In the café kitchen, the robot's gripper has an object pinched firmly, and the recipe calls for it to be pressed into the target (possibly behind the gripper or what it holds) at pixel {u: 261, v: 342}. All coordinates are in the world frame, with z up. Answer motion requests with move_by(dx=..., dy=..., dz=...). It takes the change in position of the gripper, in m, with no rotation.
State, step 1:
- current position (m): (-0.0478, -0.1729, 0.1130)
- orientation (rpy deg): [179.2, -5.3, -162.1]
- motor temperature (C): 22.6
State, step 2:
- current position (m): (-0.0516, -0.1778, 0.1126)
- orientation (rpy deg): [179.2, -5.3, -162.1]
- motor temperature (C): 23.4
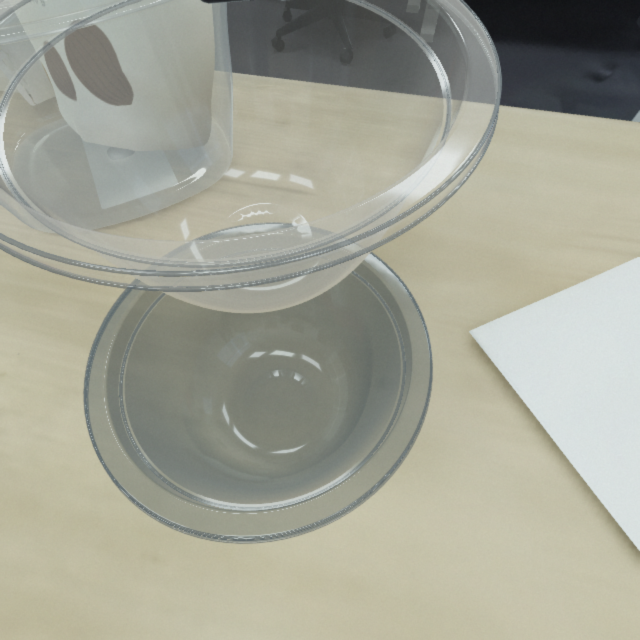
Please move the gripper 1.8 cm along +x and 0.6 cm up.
move_by(dx=0.0180, dy=0.0000, dz=0.0060)
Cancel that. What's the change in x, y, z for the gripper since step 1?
(-0.0038, -0.0049, -0.0004)
